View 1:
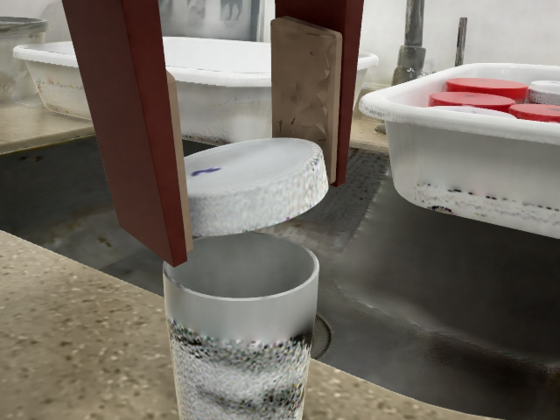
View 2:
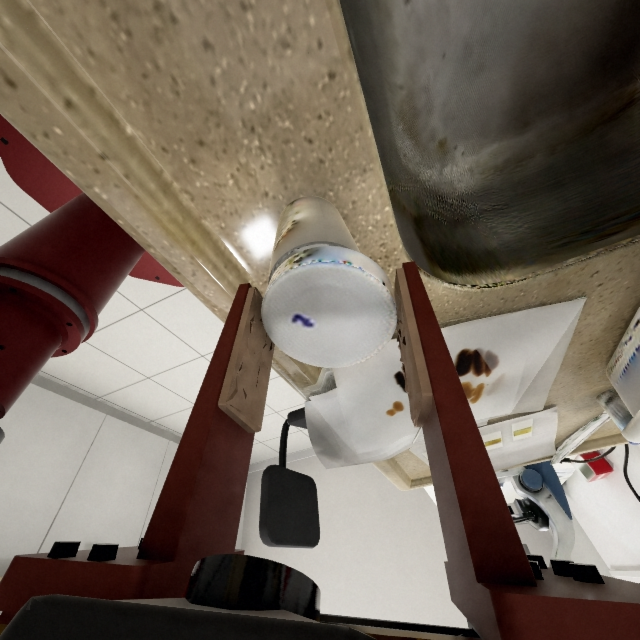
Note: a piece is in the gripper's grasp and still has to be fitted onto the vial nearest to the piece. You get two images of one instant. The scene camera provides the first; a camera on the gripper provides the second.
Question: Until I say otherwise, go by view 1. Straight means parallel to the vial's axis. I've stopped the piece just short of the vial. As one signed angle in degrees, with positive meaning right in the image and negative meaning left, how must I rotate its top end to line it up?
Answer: 12°
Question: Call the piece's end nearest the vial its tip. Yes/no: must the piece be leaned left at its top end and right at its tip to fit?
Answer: no
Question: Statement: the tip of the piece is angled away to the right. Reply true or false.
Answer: true
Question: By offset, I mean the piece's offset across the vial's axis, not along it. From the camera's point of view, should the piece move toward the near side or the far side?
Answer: Toward the near side.
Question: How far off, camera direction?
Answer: 4.2 mm too far from the camera.
